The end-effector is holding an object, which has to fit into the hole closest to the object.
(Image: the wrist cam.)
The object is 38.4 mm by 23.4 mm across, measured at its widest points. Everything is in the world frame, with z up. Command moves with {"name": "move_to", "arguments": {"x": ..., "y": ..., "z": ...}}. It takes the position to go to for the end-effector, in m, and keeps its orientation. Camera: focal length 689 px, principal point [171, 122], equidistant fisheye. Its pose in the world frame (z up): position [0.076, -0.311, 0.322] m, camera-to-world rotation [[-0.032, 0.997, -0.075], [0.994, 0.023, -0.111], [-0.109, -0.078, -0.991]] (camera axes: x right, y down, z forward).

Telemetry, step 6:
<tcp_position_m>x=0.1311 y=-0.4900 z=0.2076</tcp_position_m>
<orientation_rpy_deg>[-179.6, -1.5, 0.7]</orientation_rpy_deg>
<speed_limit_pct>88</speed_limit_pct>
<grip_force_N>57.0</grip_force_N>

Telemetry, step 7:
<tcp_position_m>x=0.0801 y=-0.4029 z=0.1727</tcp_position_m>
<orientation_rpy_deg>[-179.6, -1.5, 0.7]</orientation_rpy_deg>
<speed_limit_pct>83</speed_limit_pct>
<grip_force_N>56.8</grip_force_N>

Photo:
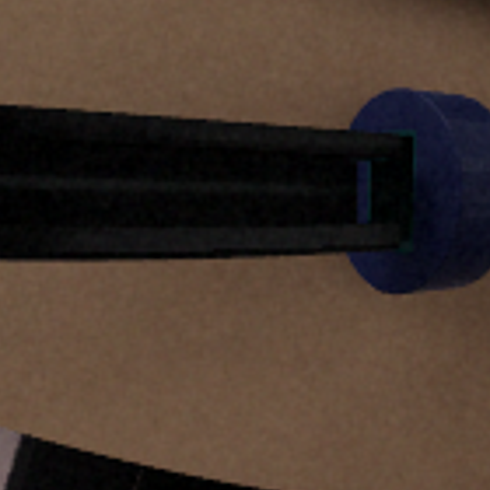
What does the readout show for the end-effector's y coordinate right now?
-0.4029 m
